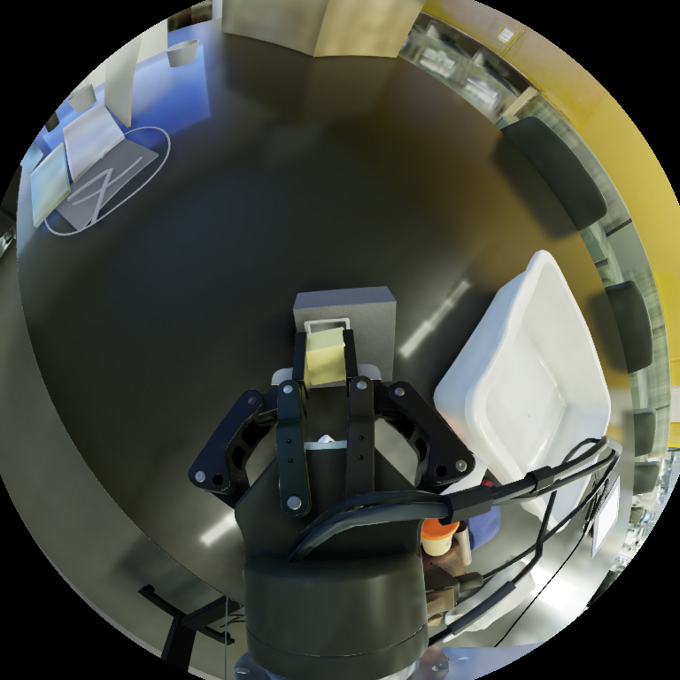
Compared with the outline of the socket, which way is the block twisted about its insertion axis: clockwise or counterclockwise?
It's twisted counterclockwise.
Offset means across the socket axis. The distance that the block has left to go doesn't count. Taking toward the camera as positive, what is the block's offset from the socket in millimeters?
5.3 mm
